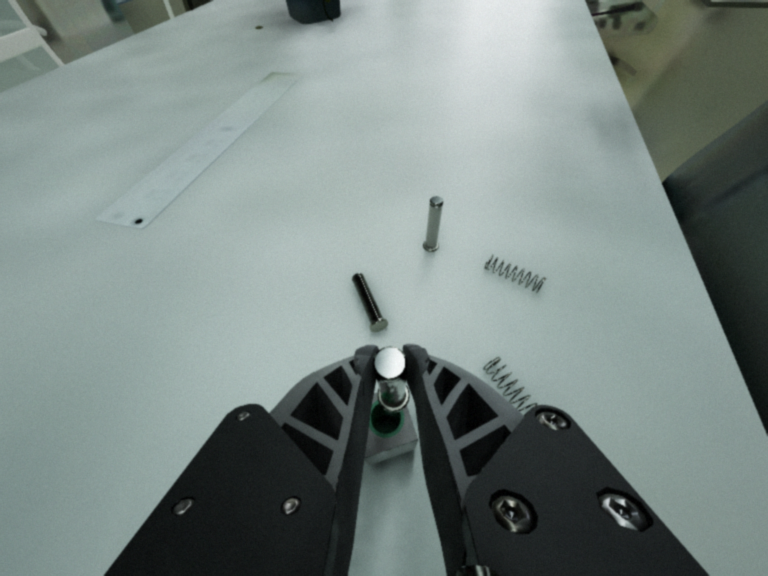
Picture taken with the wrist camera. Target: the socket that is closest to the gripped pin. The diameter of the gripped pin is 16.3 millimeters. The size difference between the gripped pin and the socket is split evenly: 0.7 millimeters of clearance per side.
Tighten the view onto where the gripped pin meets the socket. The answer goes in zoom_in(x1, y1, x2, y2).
zoom_in(320, 320, 460, 460)
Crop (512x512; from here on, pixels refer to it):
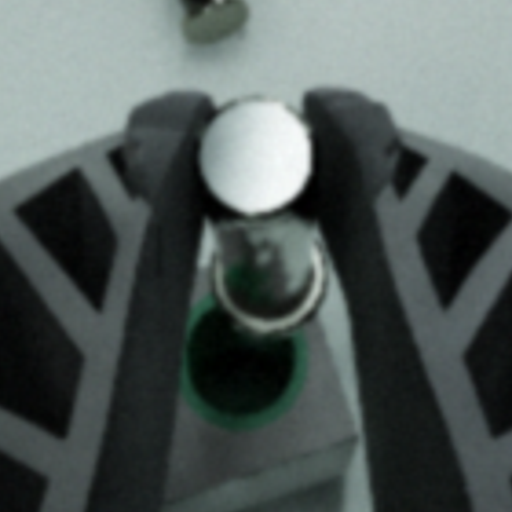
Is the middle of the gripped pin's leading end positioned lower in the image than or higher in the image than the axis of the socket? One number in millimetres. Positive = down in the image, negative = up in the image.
-3.6
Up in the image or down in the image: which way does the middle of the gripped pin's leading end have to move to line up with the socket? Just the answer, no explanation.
Down
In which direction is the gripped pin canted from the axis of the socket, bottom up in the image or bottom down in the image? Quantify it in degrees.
5 degrees up
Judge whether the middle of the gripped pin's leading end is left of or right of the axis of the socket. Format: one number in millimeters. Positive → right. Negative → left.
5.1
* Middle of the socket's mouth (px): (240, 355)
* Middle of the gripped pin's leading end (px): (268, 275)
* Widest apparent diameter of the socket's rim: 118 px
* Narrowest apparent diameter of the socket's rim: 110 px
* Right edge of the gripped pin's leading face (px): (328, 275)
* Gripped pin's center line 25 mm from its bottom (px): (264, 235)
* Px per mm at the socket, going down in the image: 6.6
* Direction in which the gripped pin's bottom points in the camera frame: [0.05, 0.50, 0.86]
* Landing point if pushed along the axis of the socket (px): (271, 331)
